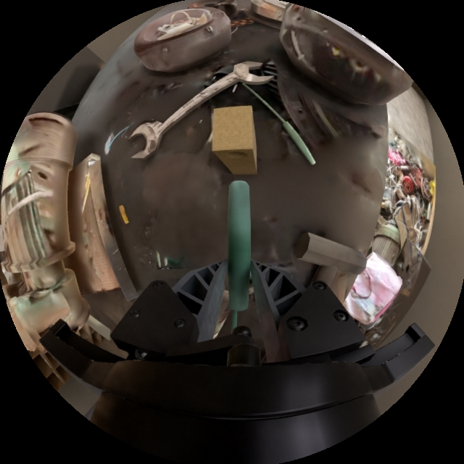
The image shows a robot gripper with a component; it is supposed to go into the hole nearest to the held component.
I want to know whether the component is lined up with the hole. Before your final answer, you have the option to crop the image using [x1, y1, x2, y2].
[160, 90, 320, 250]
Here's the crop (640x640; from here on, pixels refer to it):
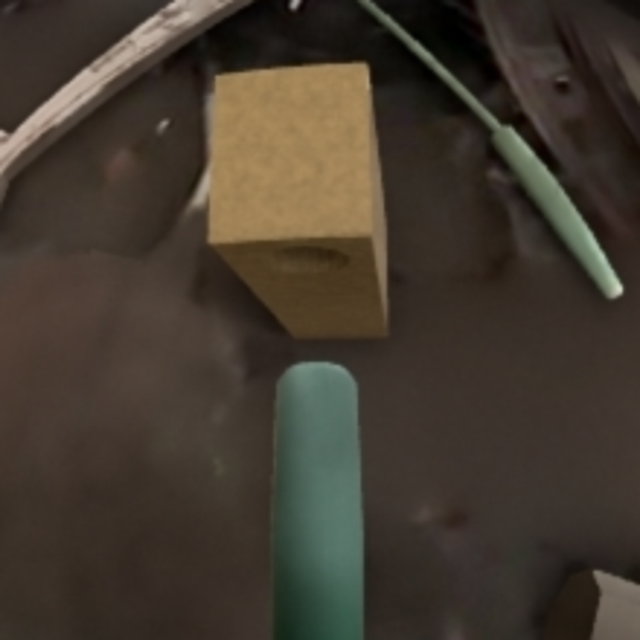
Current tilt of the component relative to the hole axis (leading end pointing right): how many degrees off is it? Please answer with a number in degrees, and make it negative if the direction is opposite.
0
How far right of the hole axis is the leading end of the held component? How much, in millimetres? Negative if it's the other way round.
1.9
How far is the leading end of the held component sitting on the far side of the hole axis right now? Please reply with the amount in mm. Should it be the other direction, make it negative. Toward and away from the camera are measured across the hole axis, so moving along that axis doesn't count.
-6.5
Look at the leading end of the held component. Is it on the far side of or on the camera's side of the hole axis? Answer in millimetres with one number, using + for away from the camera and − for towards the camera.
-6.5
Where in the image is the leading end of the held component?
(316, 365)
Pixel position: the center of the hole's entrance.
(306, 260)
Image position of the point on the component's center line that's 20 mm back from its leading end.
(316, 476)
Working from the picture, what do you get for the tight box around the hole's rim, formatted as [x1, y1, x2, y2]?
[262, 246, 350, 272]
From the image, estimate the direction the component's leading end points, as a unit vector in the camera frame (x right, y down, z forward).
[0.01, -1.00, -0.02]
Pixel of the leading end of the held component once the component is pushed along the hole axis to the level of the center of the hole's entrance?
(316, 249)
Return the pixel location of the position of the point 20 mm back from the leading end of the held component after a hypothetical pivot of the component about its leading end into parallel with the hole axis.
(315, 476)
